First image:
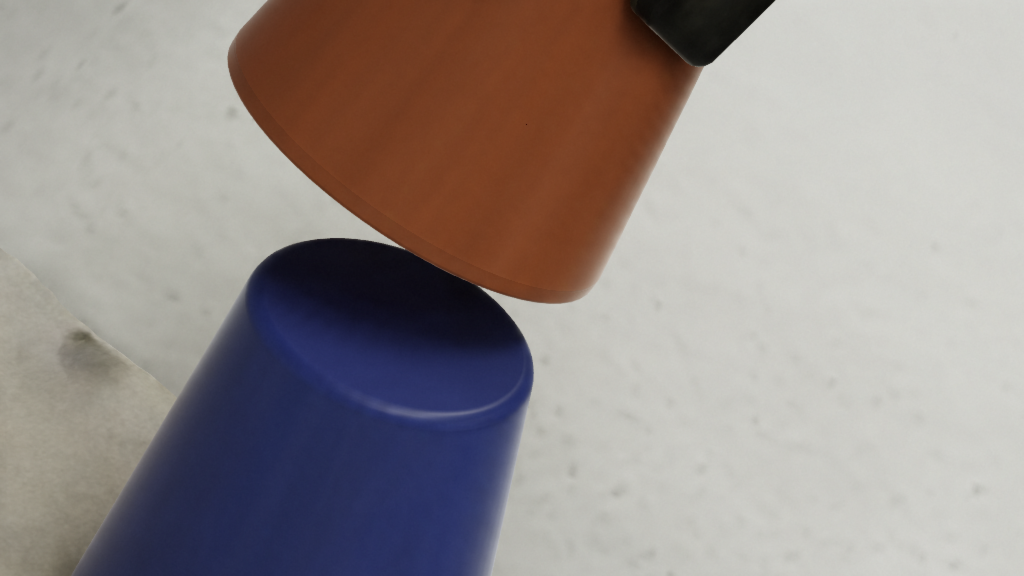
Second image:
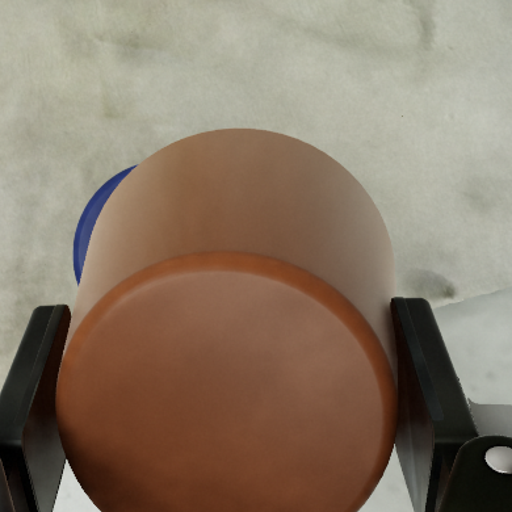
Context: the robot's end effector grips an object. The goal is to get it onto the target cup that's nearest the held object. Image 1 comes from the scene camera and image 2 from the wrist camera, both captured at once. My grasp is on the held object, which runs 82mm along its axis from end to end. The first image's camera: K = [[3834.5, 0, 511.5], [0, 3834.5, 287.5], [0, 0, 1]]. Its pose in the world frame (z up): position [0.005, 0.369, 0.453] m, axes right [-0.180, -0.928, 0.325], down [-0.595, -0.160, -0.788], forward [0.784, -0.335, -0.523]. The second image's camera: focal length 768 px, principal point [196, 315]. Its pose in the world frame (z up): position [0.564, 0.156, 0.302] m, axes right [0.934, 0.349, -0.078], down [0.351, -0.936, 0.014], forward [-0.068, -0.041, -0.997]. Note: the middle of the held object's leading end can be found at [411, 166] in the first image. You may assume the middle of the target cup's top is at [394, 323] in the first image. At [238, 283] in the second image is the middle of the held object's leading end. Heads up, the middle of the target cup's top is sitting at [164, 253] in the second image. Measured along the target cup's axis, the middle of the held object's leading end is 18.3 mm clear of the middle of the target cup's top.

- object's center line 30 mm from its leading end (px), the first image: [503, 34]
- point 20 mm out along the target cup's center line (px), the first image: [429, 233]
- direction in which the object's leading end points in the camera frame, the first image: [-0.55, 0.77, 0.33]
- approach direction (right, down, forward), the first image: [-0.32, 0.79, 0.52]
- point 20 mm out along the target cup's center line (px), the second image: [155, 247]
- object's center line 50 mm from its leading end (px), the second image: [230, 351]
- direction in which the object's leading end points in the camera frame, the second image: [0.08, -0.30, 0.95]
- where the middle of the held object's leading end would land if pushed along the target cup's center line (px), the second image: [239, 285]
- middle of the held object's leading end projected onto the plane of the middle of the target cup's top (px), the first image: [380, 247]
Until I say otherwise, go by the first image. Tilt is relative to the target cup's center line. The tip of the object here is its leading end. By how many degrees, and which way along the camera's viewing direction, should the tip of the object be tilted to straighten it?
11° away from the camera
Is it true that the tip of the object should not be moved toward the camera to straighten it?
Yes
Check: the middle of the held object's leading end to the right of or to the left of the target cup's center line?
left
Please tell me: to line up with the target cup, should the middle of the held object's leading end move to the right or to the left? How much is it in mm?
right, 7.2 mm
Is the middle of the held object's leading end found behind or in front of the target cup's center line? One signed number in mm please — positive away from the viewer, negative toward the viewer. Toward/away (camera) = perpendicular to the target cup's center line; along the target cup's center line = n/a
21.9
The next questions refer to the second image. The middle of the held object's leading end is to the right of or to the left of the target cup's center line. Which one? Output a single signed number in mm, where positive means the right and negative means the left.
21.2
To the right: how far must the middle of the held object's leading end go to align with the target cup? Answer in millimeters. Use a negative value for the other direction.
-21.2
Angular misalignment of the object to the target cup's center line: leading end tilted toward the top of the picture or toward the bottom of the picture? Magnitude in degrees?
up, 17°
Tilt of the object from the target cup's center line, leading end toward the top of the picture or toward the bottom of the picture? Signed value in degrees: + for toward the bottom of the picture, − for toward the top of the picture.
-17
